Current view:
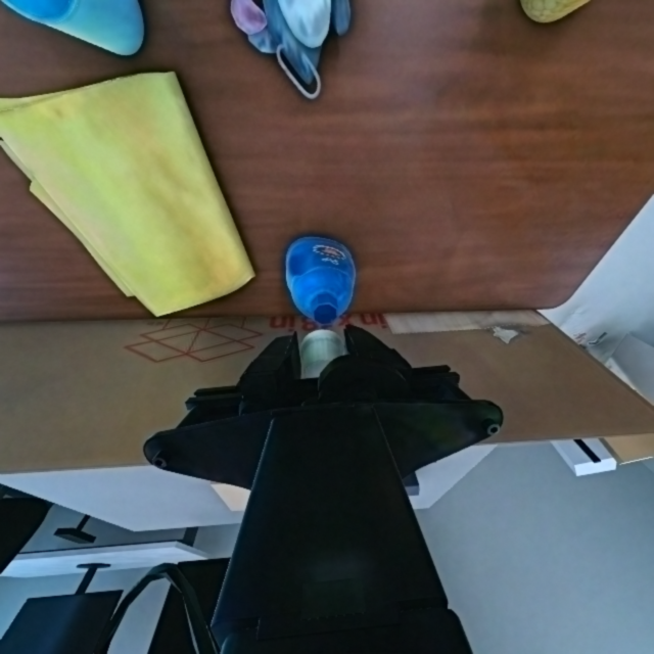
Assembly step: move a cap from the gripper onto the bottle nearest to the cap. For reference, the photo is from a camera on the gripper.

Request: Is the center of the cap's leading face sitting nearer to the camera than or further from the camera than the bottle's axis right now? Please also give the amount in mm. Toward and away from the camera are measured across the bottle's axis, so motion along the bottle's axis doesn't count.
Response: further, 2 mm

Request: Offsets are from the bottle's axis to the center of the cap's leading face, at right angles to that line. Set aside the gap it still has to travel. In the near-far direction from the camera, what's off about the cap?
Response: It's too far from the camera.
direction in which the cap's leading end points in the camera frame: [-0.06, -0.53, 0.84]
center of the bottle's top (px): (325, 314)

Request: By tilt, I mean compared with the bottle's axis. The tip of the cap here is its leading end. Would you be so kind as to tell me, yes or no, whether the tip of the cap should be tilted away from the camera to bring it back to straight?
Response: No
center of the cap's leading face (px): (322, 346)
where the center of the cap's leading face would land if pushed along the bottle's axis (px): (320, 316)
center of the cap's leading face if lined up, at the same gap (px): (328, 344)
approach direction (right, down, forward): [-0.06, -0.61, 0.79]
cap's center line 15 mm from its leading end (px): (323, 363)
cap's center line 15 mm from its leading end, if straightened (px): (323, 365)
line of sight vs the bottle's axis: 34°

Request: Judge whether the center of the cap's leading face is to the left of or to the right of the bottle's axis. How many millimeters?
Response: left, 4 mm
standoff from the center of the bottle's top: 32 mm
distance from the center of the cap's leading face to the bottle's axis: 4 mm
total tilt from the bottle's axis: 5°
